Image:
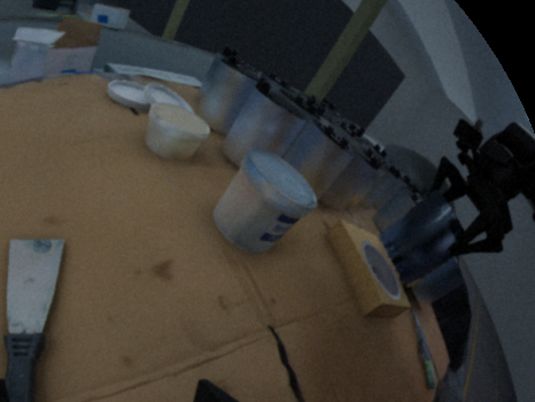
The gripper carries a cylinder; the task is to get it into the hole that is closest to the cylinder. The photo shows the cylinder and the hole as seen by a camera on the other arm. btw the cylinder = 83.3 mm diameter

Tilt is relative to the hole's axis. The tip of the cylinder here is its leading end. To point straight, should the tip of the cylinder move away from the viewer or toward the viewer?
away

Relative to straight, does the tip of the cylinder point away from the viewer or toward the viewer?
toward

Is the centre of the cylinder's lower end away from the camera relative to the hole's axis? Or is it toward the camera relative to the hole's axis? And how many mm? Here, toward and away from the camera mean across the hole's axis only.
Hard to tell from this view: somewhere between 27.0 mm toward and 2.0 mm toward. I'd look again from closer, or from another side.

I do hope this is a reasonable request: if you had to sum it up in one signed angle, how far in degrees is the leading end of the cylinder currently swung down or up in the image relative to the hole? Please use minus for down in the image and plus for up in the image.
+4°

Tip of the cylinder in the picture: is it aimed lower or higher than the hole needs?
higher
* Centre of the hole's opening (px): (382, 269)
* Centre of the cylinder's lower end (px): (394, 260)
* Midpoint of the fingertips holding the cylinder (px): (436, 229)
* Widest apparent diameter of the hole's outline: 59 px
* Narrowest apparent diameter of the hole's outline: 17 px
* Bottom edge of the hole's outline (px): (397, 294)
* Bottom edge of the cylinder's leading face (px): (408, 287)
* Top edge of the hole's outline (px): (366, 244)
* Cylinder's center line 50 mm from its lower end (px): (421, 240)
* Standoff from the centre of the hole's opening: 26.3 mm
